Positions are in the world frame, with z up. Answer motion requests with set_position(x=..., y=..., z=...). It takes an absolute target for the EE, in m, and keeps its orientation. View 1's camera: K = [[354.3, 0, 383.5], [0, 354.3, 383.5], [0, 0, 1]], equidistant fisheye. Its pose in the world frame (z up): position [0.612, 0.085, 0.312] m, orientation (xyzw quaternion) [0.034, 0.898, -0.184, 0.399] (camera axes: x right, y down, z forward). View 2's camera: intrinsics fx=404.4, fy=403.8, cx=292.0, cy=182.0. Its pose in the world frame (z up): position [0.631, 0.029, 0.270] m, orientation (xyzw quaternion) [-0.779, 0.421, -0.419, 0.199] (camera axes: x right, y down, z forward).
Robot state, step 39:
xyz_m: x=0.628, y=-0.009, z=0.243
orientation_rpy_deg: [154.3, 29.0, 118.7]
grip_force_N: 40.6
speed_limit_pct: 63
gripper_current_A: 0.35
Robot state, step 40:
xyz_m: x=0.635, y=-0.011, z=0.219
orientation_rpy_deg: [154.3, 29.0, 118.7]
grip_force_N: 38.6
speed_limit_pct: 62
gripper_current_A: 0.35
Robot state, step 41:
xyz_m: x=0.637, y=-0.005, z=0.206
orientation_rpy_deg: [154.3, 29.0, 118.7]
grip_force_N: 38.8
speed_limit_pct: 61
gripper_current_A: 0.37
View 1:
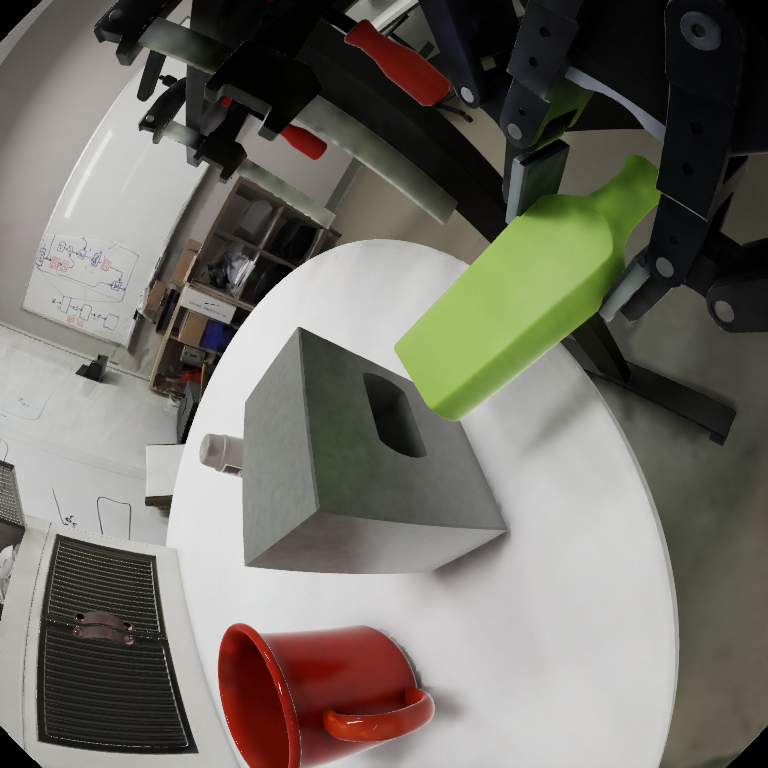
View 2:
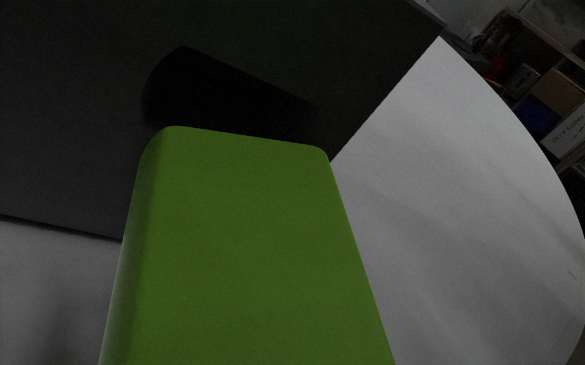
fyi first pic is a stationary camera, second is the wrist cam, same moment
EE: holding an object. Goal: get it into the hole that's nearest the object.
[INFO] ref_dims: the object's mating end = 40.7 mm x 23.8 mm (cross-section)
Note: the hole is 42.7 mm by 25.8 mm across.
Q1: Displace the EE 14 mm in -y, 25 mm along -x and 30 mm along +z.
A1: set_position(x=0.612, y=-0.019, z=0.236)
